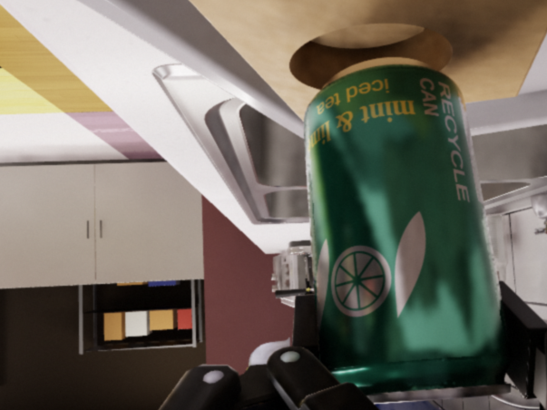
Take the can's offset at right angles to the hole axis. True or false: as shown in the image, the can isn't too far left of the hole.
True
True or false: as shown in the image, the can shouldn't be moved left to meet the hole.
False
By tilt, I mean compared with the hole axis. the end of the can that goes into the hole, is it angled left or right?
left
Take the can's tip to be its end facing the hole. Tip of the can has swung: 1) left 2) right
1
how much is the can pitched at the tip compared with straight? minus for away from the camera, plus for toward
-14°
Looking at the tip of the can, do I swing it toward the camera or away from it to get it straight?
Toward
